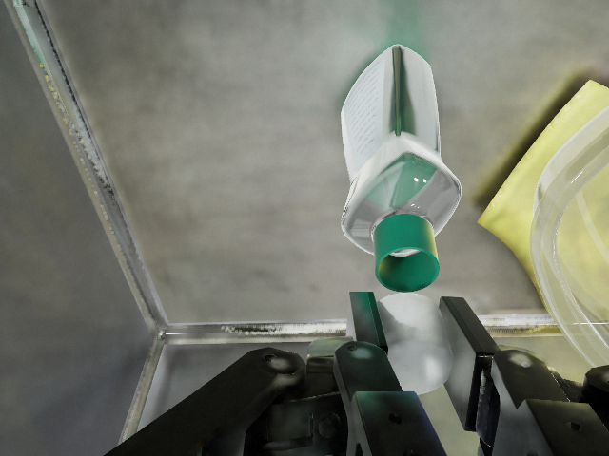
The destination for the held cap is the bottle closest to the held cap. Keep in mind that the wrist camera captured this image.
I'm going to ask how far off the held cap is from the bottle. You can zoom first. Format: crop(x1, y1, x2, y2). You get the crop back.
crop(330, 220, 510, 400)
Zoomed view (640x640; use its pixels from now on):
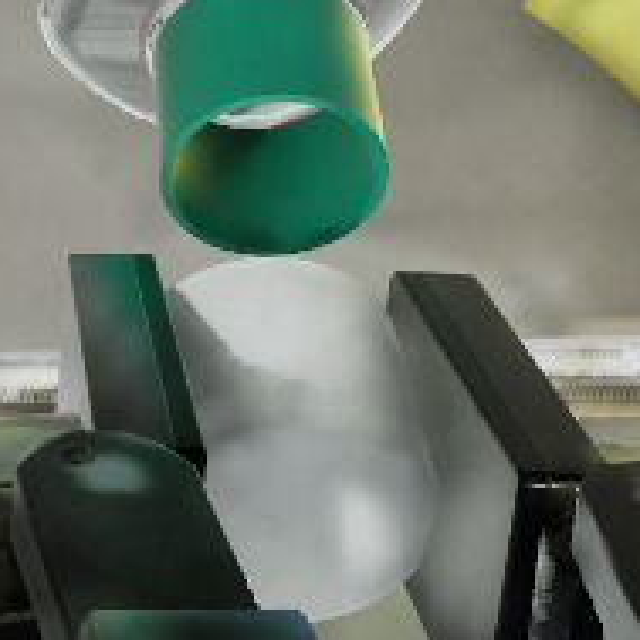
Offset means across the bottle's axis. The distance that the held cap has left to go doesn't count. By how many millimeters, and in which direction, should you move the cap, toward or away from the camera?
4 mm toward the camera
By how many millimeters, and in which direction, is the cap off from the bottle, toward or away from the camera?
4 mm away from the camera
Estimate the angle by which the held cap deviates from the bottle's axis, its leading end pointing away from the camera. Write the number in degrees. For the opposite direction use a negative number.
5
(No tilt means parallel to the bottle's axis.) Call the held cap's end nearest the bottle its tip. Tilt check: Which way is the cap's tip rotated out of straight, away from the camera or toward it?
The tip is rotated 5° away from the camera.
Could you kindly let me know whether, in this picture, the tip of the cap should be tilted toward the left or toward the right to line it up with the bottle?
The tip should be tilted toward the right.
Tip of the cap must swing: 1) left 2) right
2
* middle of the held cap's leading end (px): (258, 359)
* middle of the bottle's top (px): (273, 178)
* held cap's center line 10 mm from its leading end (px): (276, 447)
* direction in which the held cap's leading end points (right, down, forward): [0.00, -0.57, 0.82]
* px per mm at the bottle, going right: 11.4
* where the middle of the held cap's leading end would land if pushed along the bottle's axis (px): (242, 211)
